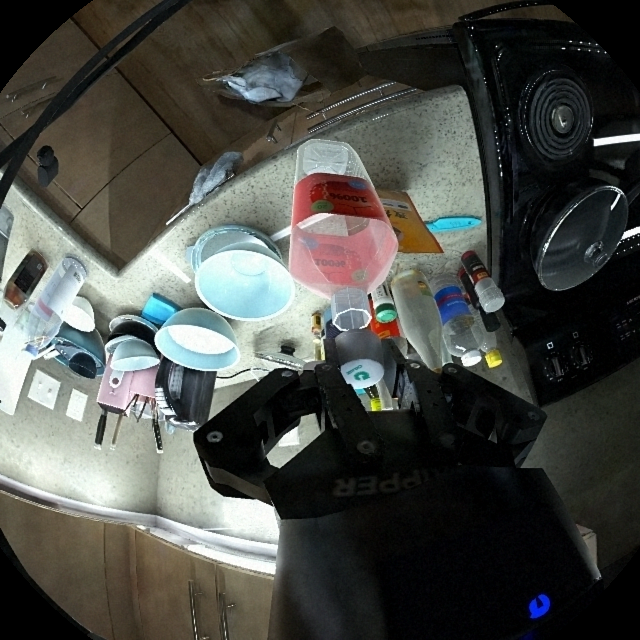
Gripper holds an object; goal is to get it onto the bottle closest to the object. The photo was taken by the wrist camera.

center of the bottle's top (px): (352, 320)
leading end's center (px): (356, 346)
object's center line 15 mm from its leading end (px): (358, 364)
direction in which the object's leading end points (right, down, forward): [-0.01, -0.65, 0.76]
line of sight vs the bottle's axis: 54.5°
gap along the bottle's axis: 21 mm
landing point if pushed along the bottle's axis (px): (352, 320)
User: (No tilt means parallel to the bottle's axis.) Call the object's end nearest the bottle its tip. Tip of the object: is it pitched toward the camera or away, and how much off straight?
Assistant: Away, 13.2°
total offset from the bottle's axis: 0 mm
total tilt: 13.2°
